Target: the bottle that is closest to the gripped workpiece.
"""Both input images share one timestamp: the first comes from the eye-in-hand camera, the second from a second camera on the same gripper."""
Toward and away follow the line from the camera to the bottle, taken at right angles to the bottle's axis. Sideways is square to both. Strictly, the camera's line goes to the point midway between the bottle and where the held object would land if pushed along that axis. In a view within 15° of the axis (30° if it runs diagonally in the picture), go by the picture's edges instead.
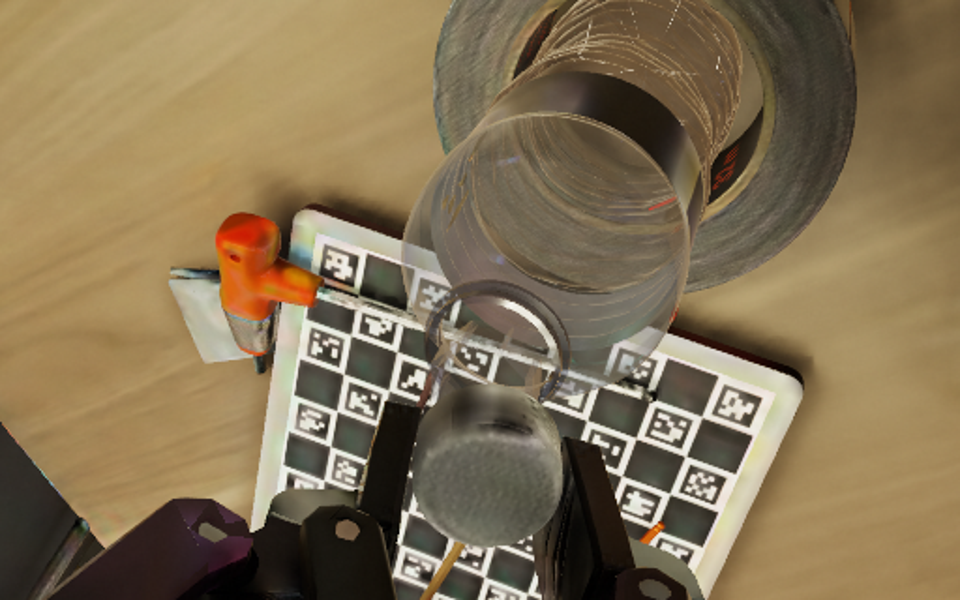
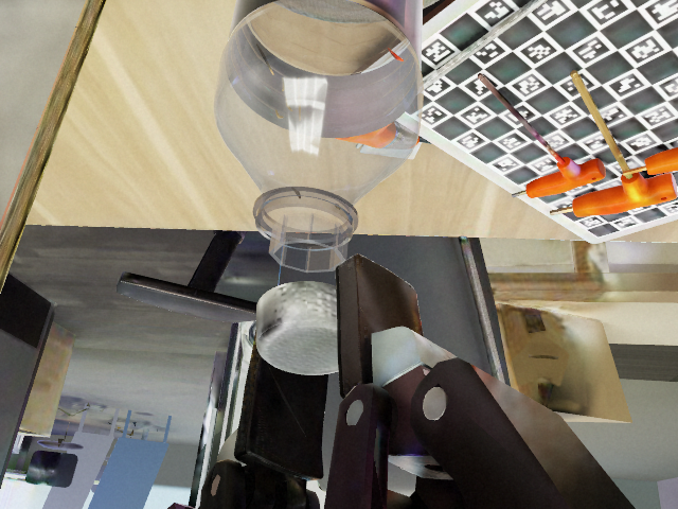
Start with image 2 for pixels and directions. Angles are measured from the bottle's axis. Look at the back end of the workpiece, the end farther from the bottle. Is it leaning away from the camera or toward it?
Toward it
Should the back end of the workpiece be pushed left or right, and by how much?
Left, 4°
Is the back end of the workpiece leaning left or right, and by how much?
Right, 4°
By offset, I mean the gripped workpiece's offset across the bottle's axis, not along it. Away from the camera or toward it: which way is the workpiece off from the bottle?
toward
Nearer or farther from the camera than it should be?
nearer
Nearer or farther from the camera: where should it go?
farther
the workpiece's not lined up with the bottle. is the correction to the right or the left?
to the left
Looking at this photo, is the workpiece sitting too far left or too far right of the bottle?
It's sitting too far right.
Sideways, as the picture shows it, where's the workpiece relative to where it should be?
Too far right
